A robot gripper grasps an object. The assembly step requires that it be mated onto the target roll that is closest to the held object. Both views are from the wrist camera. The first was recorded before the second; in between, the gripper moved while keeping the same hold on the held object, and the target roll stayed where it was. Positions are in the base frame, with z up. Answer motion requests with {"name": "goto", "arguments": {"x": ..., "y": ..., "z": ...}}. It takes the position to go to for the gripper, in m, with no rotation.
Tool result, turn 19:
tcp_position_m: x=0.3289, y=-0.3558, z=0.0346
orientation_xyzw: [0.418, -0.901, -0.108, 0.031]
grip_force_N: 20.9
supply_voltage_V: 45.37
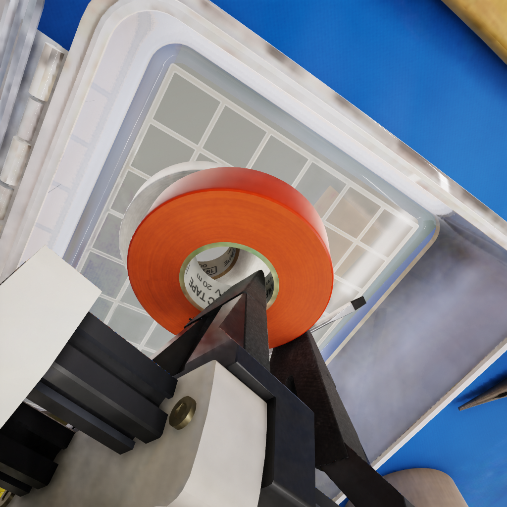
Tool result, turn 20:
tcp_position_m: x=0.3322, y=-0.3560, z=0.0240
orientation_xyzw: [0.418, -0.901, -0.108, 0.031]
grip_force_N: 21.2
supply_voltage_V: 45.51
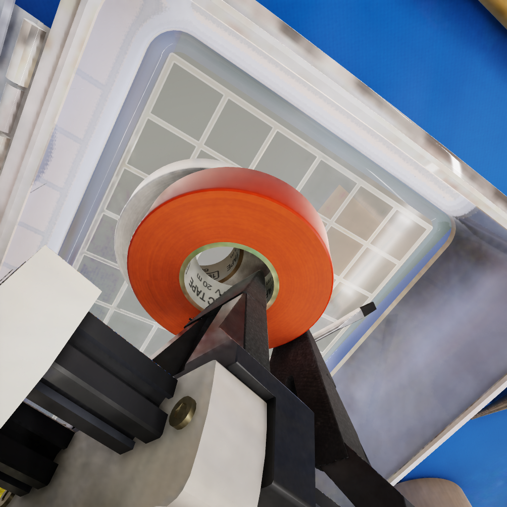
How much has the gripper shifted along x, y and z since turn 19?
x=0.0033, y=-0.0002, z=-0.0106
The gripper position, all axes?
x=0.3322, y=-0.3560, z=0.0240
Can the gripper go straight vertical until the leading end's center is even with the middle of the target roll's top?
{"name": "goto", "arguments": {"x": 0.3322, "y": -0.3560, "z": 0.0127}}
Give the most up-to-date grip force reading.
21.2 N
